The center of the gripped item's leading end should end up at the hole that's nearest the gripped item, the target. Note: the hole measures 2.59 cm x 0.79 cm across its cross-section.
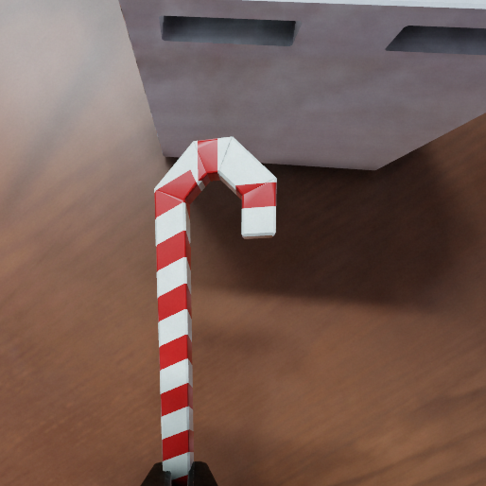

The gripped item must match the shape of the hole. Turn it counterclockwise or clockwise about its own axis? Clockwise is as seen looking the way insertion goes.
clockwise
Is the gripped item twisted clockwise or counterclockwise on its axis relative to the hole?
counterclockwise
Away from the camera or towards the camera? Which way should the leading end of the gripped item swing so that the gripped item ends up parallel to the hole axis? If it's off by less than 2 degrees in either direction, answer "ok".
ok
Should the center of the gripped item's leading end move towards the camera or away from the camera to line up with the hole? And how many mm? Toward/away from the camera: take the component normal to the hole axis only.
towards, 1.7 mm
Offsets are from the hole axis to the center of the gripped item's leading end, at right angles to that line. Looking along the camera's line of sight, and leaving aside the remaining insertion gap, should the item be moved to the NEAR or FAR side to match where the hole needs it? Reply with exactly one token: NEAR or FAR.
NEAR
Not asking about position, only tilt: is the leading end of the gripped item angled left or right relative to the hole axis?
left
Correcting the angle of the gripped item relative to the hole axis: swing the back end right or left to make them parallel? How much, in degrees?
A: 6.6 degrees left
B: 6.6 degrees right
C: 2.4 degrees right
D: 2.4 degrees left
A
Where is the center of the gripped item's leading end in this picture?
[214, 143]
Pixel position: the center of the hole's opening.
[227, 31]
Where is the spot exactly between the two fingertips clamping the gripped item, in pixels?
[180, 481]
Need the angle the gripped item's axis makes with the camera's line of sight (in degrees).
72.3 degrees
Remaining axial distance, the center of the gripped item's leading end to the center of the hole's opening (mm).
19.2 mm
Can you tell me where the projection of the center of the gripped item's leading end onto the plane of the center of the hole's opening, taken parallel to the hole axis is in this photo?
[225, 37]
